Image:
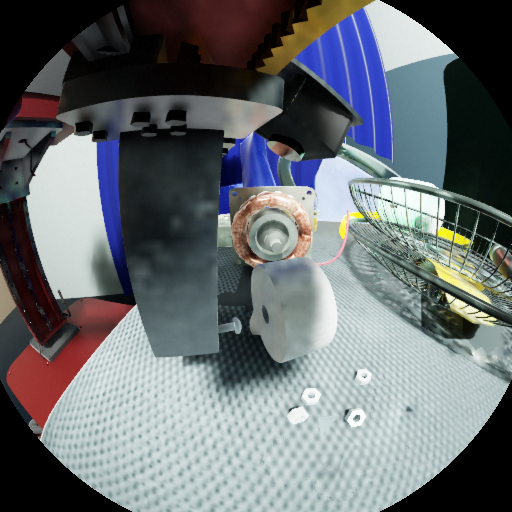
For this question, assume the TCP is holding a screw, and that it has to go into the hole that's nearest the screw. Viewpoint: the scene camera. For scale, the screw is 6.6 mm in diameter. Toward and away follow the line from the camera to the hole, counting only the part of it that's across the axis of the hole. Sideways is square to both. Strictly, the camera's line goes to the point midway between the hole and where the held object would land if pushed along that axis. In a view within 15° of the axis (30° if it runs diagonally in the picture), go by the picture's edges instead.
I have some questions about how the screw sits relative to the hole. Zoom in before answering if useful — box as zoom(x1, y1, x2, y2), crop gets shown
zoom(180, 280, 280, 380)
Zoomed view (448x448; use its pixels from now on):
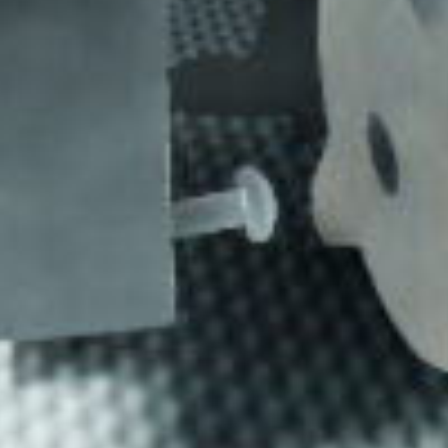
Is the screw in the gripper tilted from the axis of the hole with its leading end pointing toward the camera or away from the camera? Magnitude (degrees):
0 degrees
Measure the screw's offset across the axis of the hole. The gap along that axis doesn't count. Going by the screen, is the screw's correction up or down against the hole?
The correction is up on the screen.
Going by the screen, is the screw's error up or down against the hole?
The error is down on the screen.
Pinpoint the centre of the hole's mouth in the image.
(382, 154)
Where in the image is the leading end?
(272, 200)
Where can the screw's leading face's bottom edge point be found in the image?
(280, 235)
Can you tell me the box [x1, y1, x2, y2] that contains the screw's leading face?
[263, 164, 282, 235]
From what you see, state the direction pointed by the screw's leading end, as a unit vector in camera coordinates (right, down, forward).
[0.95, -0.15, 0.28]
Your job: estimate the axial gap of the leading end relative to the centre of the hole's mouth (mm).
10 mm
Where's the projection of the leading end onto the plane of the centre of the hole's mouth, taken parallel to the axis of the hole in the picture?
(380, 175)
